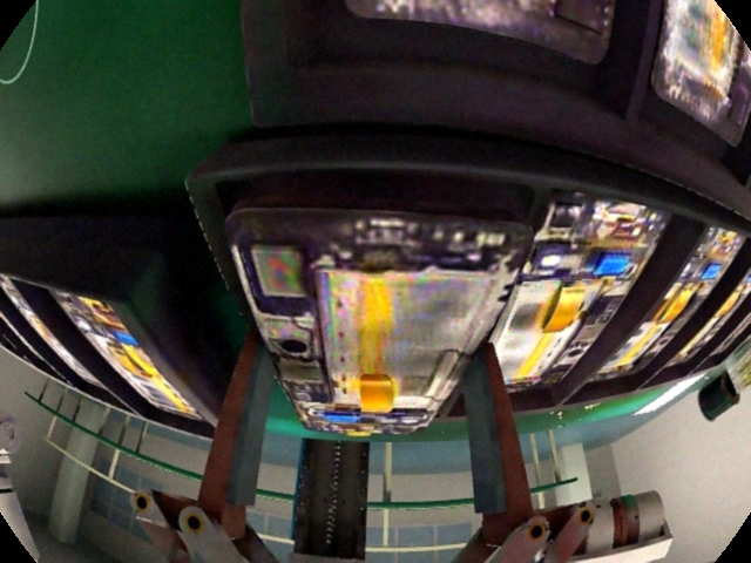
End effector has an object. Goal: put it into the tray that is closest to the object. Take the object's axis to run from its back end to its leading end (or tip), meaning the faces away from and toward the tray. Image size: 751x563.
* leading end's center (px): [369, 369]
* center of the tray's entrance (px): [375, 355]
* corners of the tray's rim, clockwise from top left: [213, 181], [539, 185], [440, 417], [311, 413]
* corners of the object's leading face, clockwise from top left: [226, 196], [534, 213], [422, 425], [305, 422]
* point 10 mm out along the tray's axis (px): [374, 375]
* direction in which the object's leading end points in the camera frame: [0.00, -0.71, 0.70]
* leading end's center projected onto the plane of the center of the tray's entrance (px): [370, 347]
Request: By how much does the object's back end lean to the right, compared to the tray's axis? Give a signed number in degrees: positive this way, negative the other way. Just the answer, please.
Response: 2
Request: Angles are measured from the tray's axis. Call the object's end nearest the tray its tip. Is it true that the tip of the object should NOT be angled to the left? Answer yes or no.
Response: yes
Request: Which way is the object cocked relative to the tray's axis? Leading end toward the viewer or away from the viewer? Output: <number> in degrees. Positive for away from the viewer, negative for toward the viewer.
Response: 0
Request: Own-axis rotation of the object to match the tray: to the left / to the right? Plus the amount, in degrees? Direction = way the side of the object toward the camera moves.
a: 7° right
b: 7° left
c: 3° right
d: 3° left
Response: d
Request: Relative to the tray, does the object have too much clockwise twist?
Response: Yes.
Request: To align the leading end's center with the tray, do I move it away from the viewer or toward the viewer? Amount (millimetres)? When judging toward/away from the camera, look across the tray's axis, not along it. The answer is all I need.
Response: away, 6.7 mm
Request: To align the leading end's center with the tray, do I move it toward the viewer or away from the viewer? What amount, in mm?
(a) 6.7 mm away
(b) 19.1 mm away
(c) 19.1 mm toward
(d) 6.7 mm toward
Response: a
